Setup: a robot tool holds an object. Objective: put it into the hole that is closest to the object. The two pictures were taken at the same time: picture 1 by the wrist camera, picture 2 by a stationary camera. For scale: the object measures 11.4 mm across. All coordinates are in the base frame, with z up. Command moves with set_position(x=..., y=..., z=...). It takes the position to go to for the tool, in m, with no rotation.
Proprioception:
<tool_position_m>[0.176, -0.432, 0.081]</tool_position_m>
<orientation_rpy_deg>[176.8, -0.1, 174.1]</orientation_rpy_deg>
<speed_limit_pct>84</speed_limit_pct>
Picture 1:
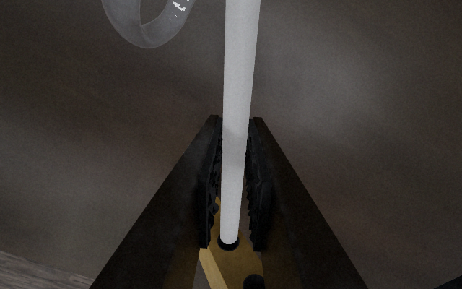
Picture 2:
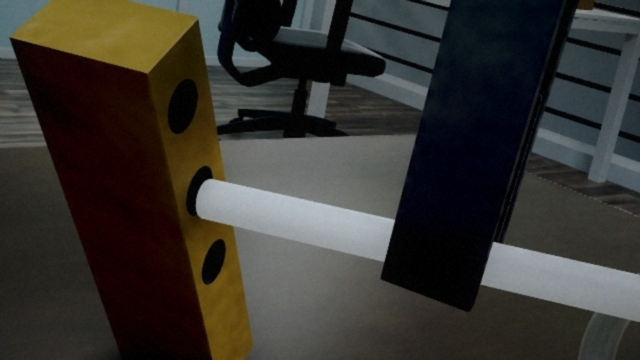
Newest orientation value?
[176.8, -0.1, 174.1]
